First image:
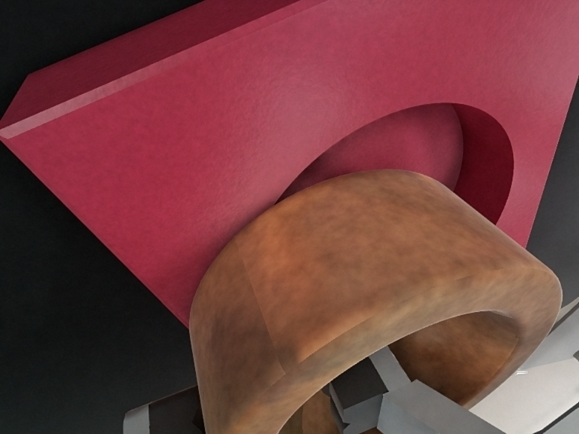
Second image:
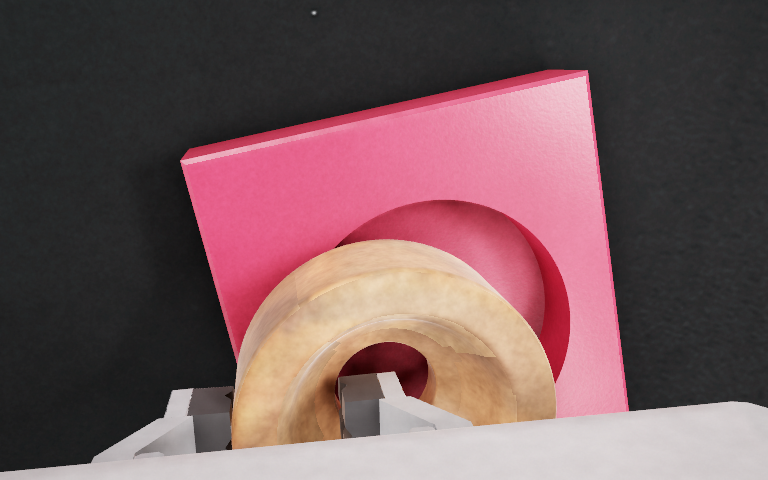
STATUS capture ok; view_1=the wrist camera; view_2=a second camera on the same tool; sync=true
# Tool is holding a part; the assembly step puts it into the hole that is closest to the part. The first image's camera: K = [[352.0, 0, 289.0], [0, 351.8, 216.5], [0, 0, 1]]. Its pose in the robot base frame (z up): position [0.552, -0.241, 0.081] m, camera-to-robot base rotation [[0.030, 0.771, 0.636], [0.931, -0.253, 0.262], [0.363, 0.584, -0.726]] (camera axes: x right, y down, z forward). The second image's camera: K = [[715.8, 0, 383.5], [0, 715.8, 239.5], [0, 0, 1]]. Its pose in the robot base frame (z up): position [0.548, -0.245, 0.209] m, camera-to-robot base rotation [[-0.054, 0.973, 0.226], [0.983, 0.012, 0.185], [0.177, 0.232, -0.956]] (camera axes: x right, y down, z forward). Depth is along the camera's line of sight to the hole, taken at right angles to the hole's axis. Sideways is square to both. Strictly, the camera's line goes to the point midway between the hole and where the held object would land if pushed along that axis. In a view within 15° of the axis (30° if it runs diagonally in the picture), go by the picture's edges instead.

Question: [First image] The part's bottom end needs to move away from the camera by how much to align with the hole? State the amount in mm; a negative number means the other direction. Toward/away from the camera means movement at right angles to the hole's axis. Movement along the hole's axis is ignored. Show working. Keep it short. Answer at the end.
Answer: The first image: leading end at [335, 292], hole at [388, 248]
The second image: leading end at [380, 375], hole at [436, 339]
Let g be the gap along the axis, d the offset away from the first image's camera, and s the offset to the right in the first image
s ≈ -18.4 mm
In the first image it looks 0.2 mm out along the axis: 0.84 g + 0.54 d + 0.06 s = 0.2
In the second image it looks -0.6 mm out along the axis: 0.44 g + 0.89 d + 0.11 s = -0.6
Solving: g = 0.8 mm, d = 1.2 mm
=> -1.2

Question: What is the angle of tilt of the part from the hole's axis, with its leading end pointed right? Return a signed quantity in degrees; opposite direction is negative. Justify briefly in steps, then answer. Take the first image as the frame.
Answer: Leading end at [335, 292]
10 mm back along its center line: [353, 322]
If it were straight, that would be at [354, 321]
The difference has a component of 0.8 px left
At about 3.95 px/mm, that's 0.8 / 3.95 = 0.2 mm
Its back end leans asin(0.2 / 10) = 1° that way, so its leading end points right
=> 1

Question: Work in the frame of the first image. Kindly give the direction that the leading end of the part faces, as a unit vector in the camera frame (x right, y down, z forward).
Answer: [-0.34, -0.59, 0.73]

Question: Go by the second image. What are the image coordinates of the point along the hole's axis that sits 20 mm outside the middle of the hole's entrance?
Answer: [456, 368]

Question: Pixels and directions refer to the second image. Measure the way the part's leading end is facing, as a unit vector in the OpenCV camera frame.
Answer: [-0.16, -0.23, 0.96]

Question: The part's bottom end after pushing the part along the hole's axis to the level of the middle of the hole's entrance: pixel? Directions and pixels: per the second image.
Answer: [380, 373]

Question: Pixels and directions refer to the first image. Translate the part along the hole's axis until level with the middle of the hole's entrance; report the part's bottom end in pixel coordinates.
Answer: [334, 290]
